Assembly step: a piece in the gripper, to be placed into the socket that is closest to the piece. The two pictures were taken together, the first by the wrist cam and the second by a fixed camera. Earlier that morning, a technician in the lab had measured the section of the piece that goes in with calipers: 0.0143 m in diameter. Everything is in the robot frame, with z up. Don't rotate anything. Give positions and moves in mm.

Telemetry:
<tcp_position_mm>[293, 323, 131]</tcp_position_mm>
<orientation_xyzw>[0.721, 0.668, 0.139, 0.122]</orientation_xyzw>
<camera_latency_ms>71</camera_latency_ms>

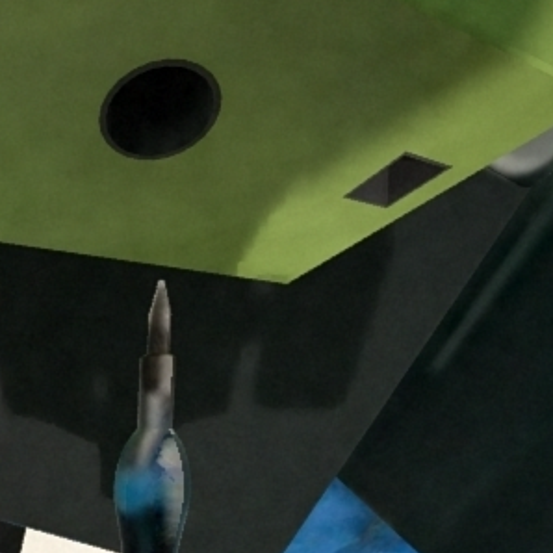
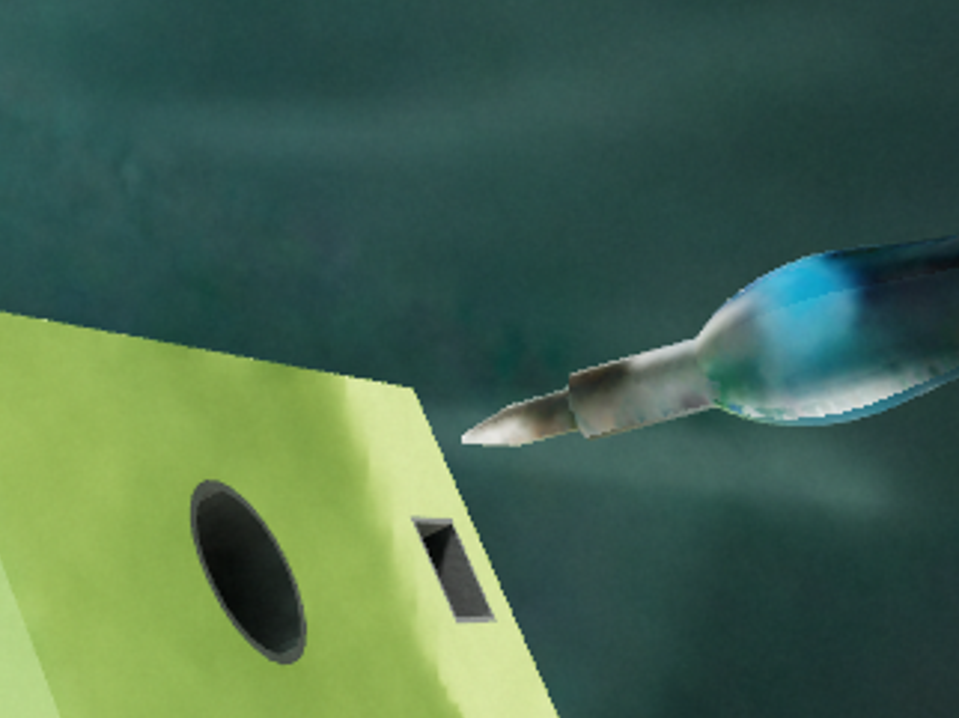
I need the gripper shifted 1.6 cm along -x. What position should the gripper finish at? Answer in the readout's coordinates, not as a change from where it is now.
[277, 323, 131]
